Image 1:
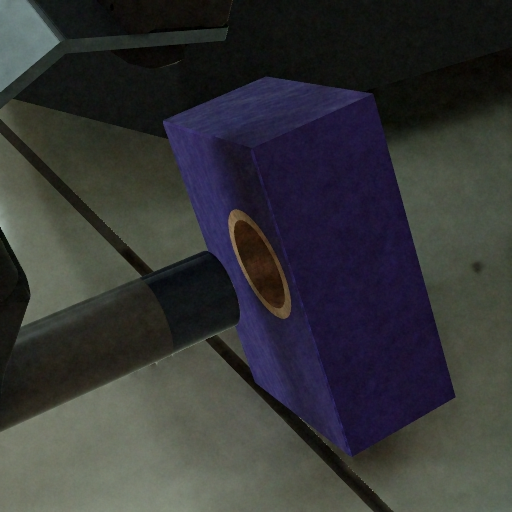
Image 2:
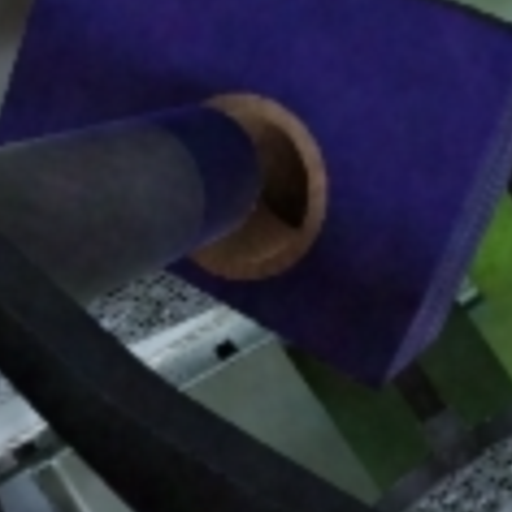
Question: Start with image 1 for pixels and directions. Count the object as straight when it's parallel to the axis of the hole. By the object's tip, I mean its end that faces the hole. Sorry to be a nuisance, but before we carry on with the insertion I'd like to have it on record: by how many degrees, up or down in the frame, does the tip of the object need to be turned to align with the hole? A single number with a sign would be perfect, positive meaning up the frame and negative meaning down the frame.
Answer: +3°
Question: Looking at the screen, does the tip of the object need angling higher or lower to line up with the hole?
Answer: Higher
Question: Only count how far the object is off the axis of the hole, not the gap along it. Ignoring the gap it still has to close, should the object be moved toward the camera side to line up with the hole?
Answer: Yes
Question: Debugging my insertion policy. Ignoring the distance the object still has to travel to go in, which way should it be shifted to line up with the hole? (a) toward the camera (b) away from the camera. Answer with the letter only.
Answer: a
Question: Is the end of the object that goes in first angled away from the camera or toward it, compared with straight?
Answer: away
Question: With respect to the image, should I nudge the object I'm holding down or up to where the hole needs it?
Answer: up
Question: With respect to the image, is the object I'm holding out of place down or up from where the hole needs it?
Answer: down
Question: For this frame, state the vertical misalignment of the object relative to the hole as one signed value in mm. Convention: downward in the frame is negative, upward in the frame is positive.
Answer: -1.2 mm
